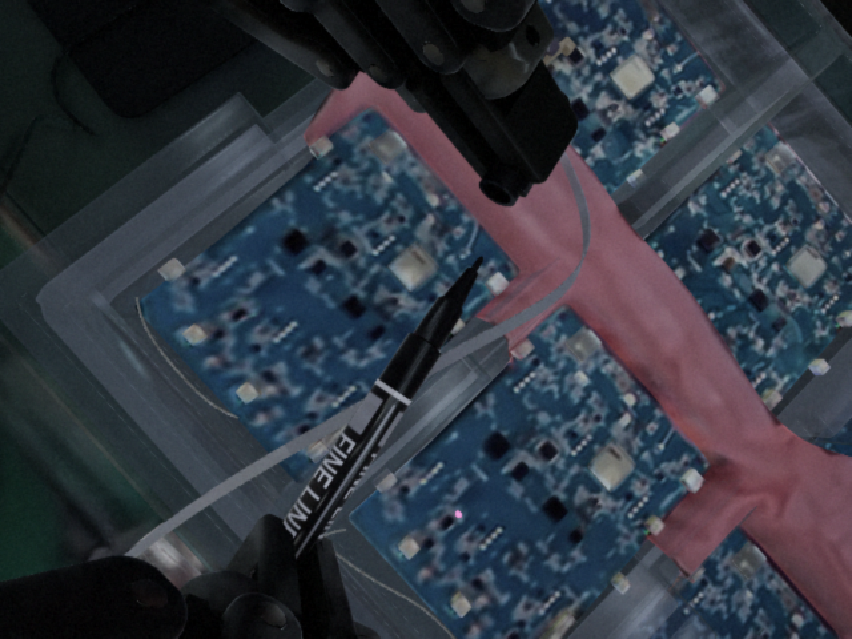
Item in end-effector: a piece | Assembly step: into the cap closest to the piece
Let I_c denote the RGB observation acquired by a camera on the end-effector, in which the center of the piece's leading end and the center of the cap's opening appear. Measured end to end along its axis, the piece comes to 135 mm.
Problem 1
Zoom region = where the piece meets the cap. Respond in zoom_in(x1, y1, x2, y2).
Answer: zoom_in(380, 140, 600, 360)
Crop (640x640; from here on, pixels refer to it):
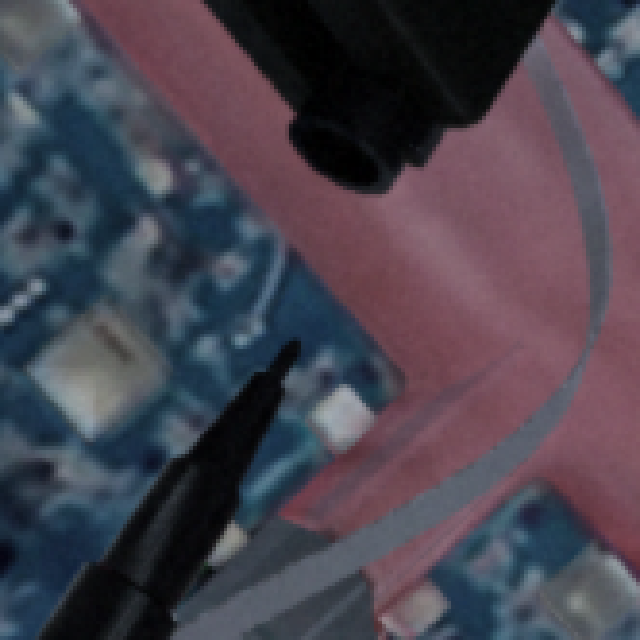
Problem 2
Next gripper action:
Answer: Shift the piece 6 mm left and 2 mm away from the camera. Then push it straight in.
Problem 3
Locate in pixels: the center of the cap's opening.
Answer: (340, 156)
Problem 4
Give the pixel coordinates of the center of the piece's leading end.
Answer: (297, 341)
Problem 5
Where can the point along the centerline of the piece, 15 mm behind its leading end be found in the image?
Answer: (205, 482)
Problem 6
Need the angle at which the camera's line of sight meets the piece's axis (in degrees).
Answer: 72
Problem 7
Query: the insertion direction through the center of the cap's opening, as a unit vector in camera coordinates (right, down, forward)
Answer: [0.54, -0.83, 0.16]
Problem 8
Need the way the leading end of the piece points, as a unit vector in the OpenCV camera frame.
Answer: [0.55, -0.82, 0.14]
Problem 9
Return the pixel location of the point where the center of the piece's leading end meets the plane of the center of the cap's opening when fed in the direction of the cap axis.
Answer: (399, 182)
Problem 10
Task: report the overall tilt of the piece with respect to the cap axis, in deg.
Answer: 1
